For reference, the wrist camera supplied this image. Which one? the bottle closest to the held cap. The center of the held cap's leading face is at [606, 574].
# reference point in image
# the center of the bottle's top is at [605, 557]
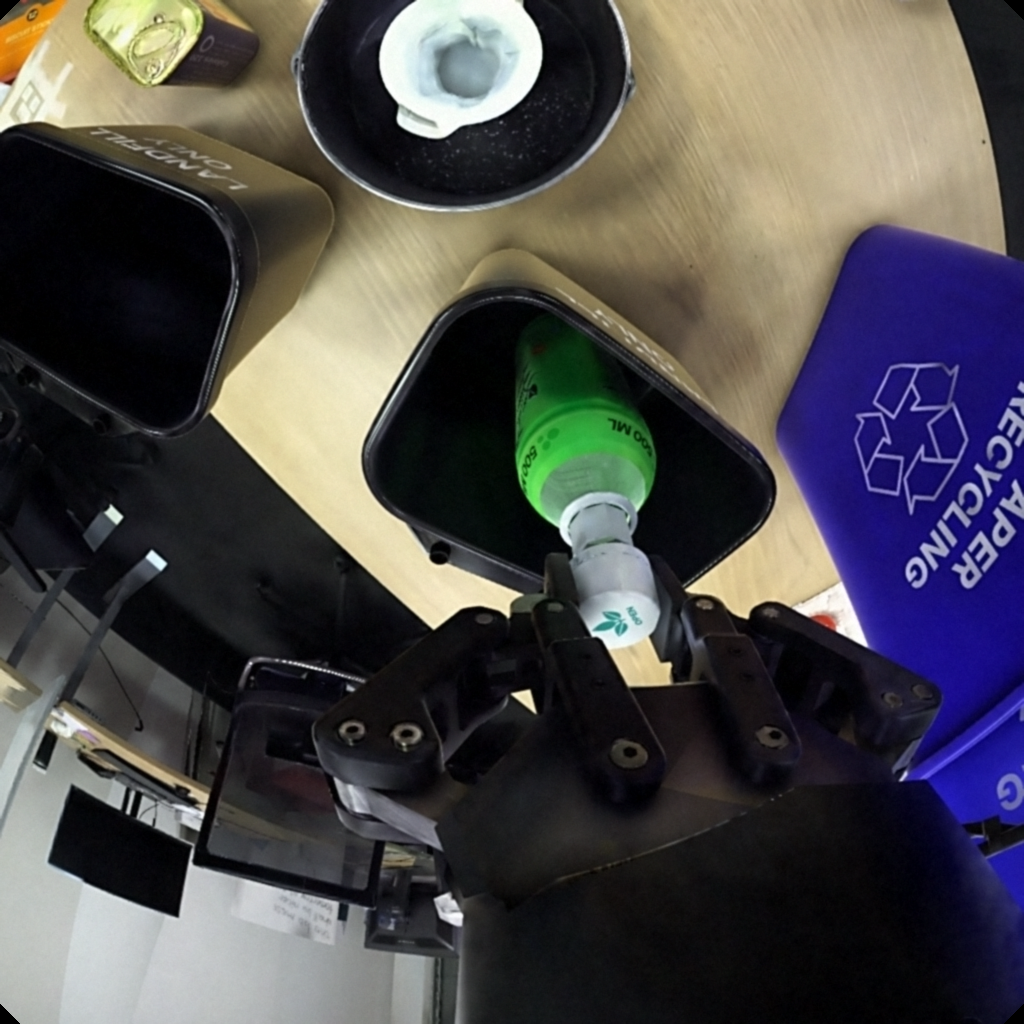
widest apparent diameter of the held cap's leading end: 88 px
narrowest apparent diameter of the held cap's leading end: 59 px
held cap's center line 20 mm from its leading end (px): [614, 621]
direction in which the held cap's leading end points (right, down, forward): [0.01, -0.63, 0.77]
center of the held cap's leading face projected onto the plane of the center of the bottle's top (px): [599, 537]
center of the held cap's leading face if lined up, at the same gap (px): [611, 594]

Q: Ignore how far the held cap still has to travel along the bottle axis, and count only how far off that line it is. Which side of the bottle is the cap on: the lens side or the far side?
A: the lens side

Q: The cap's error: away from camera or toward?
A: Toward the camera.
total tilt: 1°
